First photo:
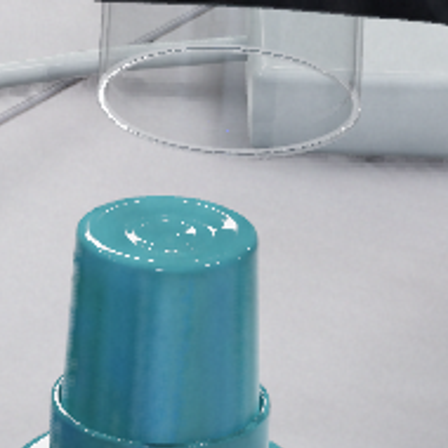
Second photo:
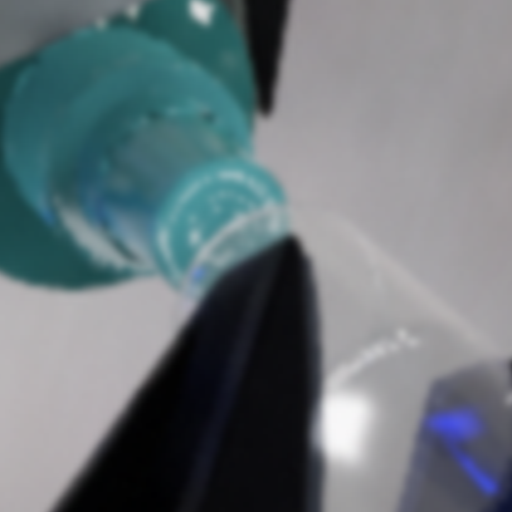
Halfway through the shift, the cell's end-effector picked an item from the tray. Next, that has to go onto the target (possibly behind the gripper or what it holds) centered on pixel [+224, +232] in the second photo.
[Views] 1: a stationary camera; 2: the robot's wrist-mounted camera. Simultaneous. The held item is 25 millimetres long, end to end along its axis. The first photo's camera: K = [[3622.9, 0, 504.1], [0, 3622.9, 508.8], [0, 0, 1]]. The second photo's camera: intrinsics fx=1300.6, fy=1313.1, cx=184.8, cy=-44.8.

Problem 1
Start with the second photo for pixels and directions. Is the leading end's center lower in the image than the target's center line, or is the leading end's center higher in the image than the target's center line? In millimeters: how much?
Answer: 4.2 mm lower
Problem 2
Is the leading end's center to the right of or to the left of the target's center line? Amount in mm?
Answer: 1.2 mm right
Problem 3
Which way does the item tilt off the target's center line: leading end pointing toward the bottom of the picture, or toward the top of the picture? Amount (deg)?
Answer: 0.6° up
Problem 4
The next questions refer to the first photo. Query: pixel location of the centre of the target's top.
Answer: (167, 228)
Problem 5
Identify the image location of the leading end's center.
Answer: (228, 102)
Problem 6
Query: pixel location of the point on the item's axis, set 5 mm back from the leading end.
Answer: (232, 42)
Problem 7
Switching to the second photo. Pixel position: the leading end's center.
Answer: (280, 315)
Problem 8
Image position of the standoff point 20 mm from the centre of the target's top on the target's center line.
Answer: (309, 309)
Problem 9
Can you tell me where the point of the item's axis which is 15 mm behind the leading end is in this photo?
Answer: (350, 389)
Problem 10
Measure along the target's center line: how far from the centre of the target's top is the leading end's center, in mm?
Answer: 11.0 mm
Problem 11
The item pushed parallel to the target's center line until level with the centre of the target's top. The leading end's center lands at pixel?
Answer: (236, 272)
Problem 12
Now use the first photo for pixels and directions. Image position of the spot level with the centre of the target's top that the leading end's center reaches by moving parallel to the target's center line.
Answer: (222, 230)
